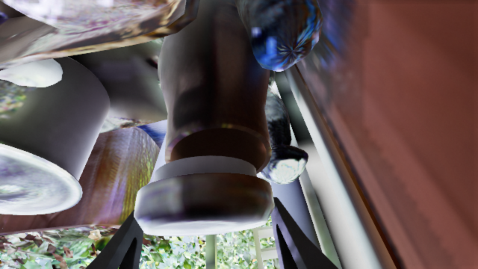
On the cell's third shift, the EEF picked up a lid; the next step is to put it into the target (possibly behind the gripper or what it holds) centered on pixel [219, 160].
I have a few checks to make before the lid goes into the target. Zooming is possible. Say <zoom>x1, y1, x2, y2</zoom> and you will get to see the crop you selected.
<zoom>140, 49, 360, 269</zoom>
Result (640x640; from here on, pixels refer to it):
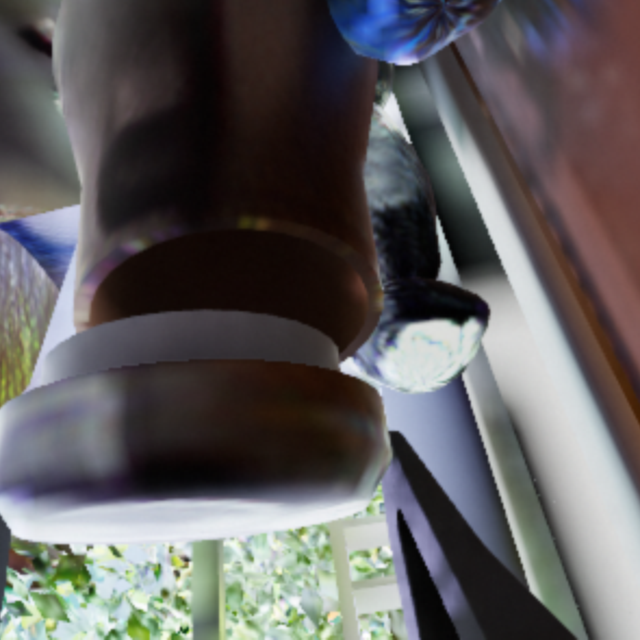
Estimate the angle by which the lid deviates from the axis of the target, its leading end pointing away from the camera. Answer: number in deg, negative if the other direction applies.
-11
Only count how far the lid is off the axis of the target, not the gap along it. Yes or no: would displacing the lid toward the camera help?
No
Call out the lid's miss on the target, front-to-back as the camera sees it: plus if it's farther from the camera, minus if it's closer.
-8.9 mm
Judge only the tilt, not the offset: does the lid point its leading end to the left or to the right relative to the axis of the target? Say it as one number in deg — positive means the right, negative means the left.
0
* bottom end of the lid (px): (196, 370)
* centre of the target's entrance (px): (232, 322)
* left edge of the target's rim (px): (90, 328)
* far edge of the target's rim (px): (231, 390)
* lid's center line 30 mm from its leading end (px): (198, 511)
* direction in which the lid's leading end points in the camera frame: [-0.09, -0.86, 0.50]
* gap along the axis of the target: 18.9 mm
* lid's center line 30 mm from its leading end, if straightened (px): (196, 504)
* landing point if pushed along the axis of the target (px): (195, 304)
